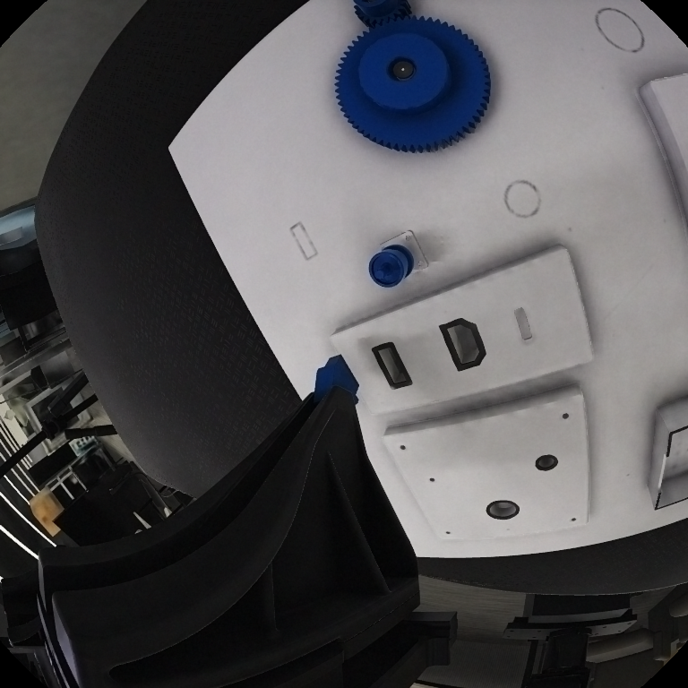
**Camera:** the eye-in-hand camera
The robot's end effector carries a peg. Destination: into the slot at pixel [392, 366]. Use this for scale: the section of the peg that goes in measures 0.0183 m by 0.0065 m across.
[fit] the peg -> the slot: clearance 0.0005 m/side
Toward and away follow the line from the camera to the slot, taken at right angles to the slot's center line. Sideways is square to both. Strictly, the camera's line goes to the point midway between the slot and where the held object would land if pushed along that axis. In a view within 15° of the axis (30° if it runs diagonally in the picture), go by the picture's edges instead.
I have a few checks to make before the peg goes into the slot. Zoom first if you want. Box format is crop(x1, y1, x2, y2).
crop(290, 290, 440, 440)
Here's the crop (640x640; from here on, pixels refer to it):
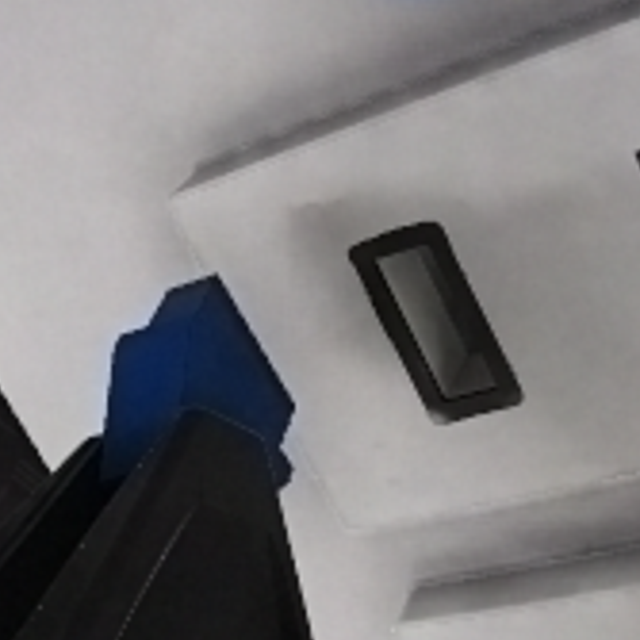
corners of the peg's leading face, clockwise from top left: [166, 289], [217, 273], [296, 406], [246, 419]
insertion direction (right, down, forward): [0.42, -0.43, 0.80]
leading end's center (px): [232, 349]
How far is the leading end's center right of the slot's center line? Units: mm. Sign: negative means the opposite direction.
-16.7
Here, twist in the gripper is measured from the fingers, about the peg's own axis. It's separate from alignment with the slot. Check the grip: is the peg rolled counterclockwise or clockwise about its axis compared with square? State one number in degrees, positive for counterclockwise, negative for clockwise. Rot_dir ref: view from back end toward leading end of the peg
-2
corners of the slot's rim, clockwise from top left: [370, 261], [427, 242], [499, 389], [442, 404]
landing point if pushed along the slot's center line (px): [285, 286]
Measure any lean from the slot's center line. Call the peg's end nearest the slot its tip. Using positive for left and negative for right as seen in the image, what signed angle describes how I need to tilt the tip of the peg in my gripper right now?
-11°
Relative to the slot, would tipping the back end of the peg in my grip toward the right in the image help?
No
